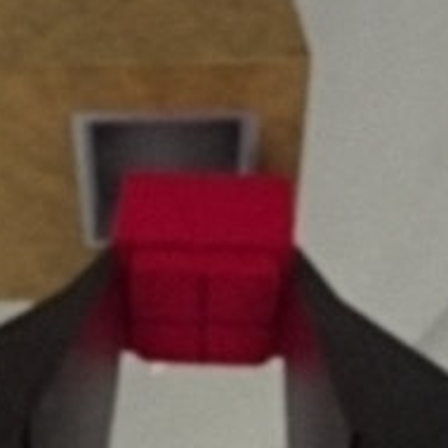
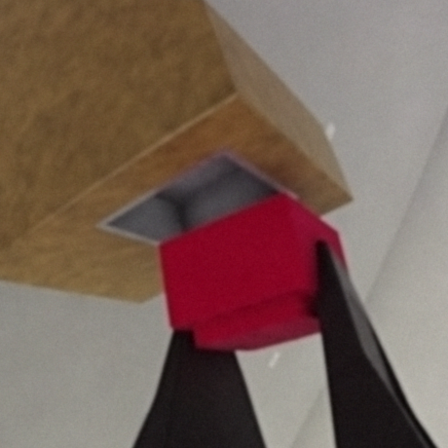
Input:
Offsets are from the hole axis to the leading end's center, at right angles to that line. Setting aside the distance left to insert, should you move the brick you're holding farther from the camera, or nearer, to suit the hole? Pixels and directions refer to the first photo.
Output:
Nearer

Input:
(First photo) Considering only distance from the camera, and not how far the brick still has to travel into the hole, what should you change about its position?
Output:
Move it closer to the camera

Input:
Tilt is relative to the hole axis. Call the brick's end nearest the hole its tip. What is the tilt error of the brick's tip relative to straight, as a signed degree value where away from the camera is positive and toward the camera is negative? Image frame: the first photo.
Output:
+2°

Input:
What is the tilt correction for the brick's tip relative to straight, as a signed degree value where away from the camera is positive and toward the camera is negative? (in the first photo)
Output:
-2°

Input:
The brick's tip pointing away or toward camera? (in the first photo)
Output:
away

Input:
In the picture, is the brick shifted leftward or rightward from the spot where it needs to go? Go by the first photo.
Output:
It's shifted rightward.

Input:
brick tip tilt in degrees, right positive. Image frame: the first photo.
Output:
5

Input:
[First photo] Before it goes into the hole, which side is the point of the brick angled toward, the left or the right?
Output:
It's angled toward the right.
